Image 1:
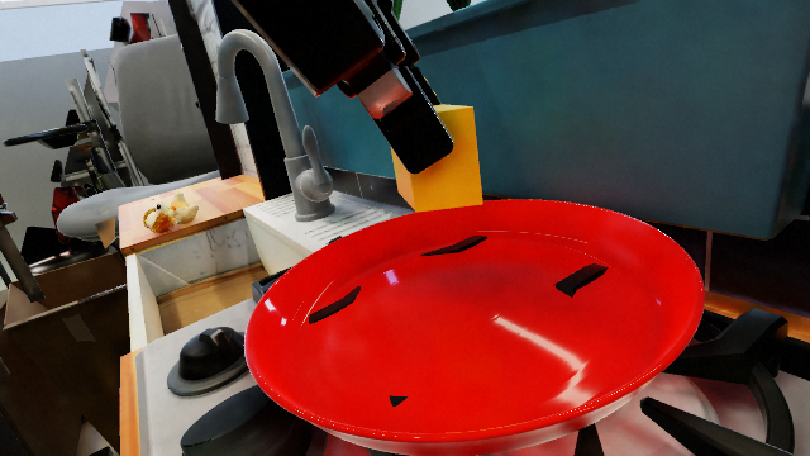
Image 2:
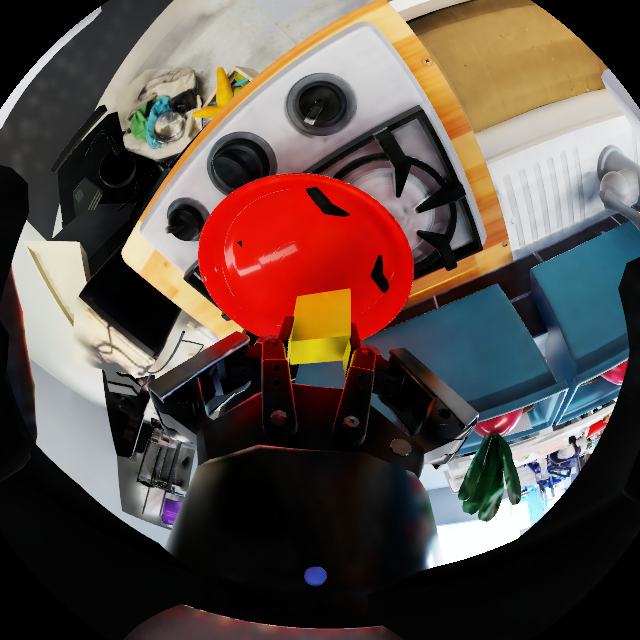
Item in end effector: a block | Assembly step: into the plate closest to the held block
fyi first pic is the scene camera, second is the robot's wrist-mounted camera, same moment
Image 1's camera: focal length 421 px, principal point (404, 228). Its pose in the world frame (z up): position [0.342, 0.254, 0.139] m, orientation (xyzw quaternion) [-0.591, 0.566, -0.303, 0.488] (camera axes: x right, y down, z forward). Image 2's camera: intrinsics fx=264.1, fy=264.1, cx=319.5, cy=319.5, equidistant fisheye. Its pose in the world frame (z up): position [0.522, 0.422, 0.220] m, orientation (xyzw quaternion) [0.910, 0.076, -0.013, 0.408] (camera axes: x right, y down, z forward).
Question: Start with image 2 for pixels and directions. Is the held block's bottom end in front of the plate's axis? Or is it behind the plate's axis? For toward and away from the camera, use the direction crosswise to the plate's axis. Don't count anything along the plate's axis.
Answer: In front
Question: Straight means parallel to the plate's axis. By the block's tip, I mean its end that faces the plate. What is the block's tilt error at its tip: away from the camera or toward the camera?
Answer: The tip is off by 2° toward the camera.
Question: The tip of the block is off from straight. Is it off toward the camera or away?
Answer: toward
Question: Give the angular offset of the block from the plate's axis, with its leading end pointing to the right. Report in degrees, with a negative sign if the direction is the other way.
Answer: -1
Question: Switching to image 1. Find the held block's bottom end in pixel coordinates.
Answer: (436, 198)
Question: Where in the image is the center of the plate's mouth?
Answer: (453, 268)
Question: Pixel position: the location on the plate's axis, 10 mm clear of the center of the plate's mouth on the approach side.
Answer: (449, 248)
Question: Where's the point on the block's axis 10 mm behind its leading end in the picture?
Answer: (433, 177)
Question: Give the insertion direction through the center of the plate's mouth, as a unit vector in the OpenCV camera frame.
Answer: [0.19, 0.92, 0.34]
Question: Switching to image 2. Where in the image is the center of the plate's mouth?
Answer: (301, 282)
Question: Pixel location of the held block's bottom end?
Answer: (321, 305)
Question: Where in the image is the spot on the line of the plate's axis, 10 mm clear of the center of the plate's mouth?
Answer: (299, 290)
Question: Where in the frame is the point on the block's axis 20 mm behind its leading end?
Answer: (319, 327)
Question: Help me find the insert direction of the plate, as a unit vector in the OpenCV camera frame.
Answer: [0.09, -0.74, 0.67]
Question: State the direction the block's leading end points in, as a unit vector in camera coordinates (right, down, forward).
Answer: [0.07, -0.76, 0.64]
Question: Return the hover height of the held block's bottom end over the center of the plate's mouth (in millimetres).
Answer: 27.9 mm
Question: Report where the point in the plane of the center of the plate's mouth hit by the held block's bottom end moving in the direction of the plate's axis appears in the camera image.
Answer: (324, 281)
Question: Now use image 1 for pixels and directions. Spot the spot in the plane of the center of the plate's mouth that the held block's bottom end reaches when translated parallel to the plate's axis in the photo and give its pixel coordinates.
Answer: (446, 252)
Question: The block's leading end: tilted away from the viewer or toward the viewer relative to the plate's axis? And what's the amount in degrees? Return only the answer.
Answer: Toward, 1°
